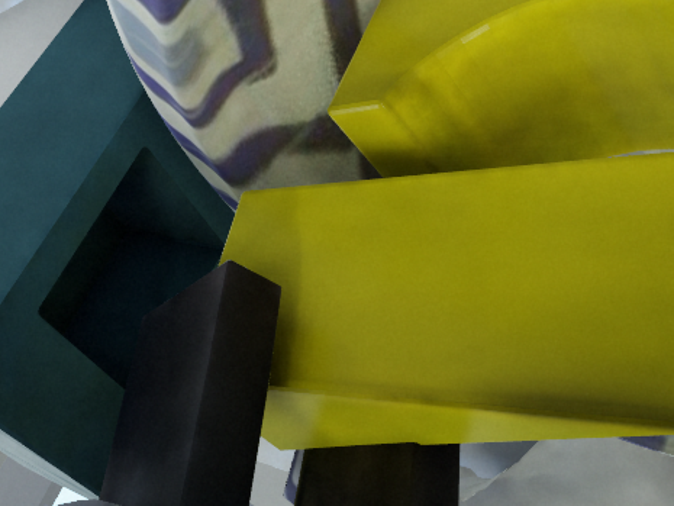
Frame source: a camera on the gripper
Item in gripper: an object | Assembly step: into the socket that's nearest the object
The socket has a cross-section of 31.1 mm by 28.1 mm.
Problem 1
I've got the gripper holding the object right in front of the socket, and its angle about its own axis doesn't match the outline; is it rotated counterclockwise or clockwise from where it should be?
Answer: It's rotated 4.2° counterclockwise from where it should be.
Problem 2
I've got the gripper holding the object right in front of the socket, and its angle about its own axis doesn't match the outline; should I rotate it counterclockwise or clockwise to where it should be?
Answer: Rotate it 4.2° clockwise.
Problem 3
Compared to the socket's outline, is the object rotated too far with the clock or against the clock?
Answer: against
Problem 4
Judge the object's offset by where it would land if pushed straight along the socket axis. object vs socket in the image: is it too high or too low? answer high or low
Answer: low
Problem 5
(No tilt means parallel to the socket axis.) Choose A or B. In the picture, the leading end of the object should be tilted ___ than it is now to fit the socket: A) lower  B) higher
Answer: B
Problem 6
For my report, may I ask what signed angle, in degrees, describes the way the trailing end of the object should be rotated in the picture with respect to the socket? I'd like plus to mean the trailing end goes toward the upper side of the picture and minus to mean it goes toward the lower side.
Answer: -9.6°
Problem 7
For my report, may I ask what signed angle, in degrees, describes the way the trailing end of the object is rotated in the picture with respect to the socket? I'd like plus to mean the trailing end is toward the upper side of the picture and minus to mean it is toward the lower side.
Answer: +9.6°
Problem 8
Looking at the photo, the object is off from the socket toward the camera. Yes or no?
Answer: No
